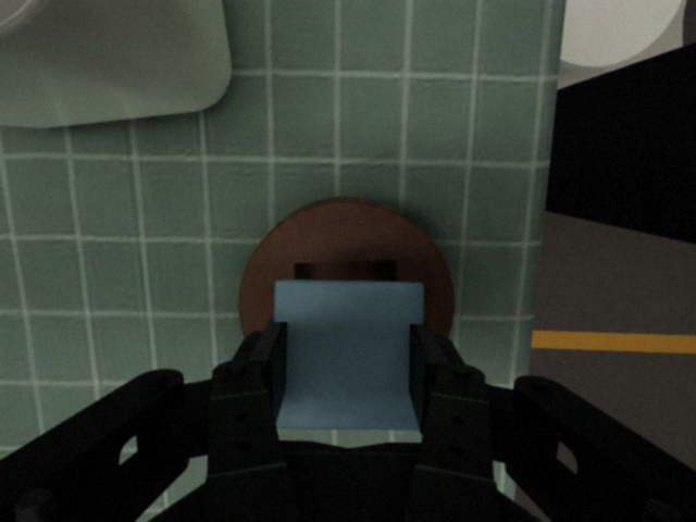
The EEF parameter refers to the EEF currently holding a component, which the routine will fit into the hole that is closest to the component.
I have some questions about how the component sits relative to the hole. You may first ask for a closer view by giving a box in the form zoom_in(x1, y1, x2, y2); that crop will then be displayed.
zoom_in(250, 230, 490, 470)
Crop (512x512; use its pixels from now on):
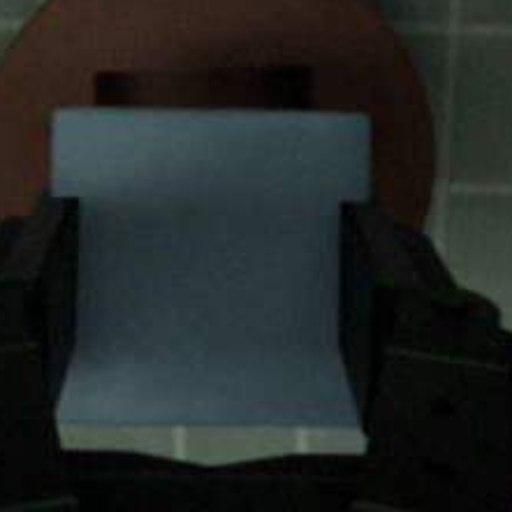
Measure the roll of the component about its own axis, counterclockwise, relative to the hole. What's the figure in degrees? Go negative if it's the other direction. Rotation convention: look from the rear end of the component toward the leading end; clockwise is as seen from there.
-3.0
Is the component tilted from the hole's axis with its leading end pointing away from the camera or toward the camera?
Away
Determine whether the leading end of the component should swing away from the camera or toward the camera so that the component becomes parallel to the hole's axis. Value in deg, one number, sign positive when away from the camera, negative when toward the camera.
-14.7
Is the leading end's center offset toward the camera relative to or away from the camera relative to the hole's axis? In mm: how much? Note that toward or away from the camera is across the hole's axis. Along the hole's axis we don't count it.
Toward, 1.9 mm
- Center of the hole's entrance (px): (206, 170)
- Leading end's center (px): (206, 226)
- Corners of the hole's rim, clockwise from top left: (93, 72), (312, 64), (313, 264), (105, 272)
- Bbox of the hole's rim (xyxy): [93, 64, 313, 272]
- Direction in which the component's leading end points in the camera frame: [-0.01, 0.04, 1.00]
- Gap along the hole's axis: 42.6 mm
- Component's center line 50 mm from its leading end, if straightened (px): (212, 343)
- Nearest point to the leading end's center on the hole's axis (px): (210, 234)
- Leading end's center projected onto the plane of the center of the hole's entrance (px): (203, 164)
